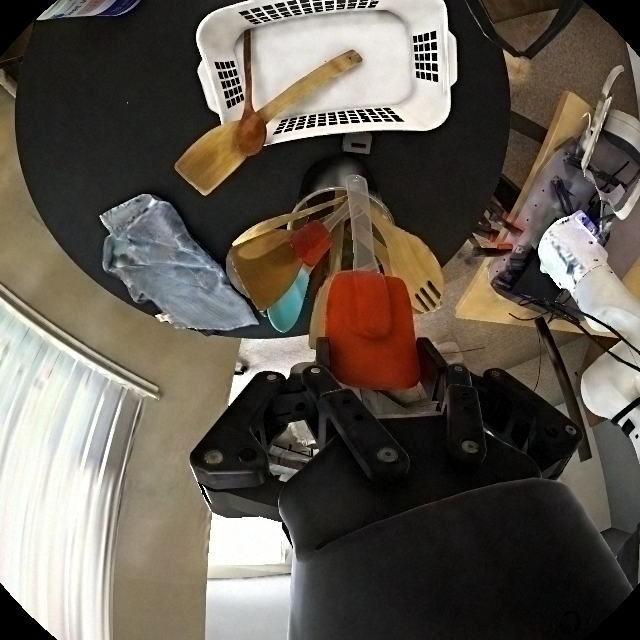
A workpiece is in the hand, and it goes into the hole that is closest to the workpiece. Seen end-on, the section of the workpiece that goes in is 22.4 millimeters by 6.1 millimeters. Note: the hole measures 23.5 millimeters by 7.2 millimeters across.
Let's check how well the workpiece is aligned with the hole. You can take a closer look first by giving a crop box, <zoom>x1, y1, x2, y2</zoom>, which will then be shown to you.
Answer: <zoom>300, 130, 400, 230</zoom>
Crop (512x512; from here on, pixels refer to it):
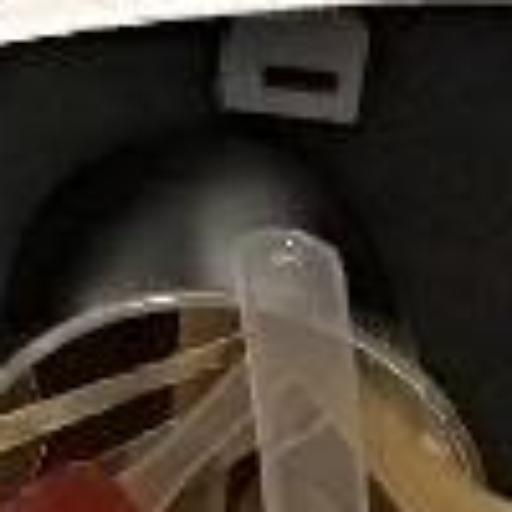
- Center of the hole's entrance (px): (300, 80)
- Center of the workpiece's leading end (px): (282, 235)
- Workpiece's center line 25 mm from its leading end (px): (289, 283)
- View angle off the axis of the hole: 16 degrees
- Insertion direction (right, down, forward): [0.02, -0.77, 0.64]

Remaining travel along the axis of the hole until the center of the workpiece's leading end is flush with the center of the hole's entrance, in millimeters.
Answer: Unclear from this far: roughly 101 to 149 mm. A closer look would help.
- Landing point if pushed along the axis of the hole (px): (245, 82)

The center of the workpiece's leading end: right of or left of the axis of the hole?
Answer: Left

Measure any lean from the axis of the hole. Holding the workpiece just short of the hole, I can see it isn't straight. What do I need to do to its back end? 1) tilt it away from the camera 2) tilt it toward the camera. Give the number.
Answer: 2

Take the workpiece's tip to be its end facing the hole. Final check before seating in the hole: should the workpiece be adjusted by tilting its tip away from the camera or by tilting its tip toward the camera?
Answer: It should be adjusted by tilting its tip 3° away from the camera.

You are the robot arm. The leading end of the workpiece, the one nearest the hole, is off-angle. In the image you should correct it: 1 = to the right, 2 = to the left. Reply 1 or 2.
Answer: 2

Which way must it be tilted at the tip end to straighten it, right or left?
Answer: left

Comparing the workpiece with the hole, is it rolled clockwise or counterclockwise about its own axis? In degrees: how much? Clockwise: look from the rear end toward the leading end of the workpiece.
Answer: 0 degrees

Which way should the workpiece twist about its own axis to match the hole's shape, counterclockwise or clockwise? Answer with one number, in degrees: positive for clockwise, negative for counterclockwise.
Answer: 0
